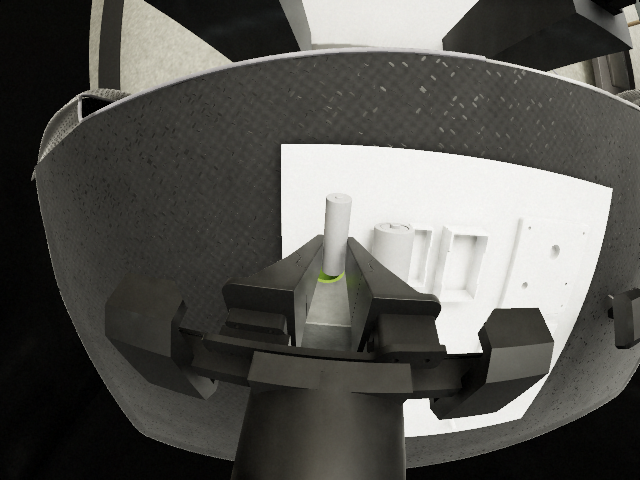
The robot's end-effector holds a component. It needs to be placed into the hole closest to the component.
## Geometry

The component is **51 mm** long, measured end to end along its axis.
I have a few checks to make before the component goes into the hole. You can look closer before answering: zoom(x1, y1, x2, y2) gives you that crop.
zoom(240, 160, 400, 320)
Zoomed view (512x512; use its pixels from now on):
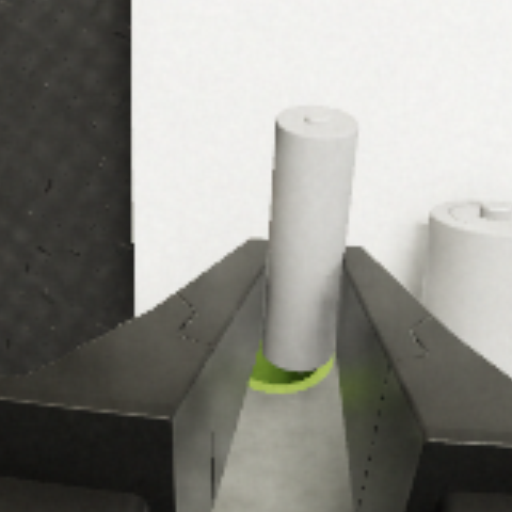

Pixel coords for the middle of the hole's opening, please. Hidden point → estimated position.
[277, 352]

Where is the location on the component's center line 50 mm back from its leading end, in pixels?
[318, 120]

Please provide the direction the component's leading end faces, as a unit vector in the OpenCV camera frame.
[-0.05, 0.85, 0.52]

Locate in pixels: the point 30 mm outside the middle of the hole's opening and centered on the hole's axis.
[283, 240]

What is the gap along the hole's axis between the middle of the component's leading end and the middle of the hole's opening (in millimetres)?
10.0 mm

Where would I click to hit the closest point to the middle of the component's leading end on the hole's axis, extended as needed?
[279, 317]

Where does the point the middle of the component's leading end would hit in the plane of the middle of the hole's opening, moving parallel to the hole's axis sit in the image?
[294, 386]

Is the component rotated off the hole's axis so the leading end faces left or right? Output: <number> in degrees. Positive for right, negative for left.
-1

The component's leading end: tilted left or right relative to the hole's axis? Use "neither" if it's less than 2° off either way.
neither

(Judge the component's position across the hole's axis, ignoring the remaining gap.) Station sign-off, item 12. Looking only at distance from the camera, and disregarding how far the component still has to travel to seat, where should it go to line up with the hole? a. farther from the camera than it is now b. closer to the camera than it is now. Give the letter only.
a

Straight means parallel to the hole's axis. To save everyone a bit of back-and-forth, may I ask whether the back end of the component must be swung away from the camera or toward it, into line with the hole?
Toward

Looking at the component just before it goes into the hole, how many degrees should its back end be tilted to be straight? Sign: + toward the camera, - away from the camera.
+5°

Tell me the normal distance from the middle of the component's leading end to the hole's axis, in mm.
10.9 mm
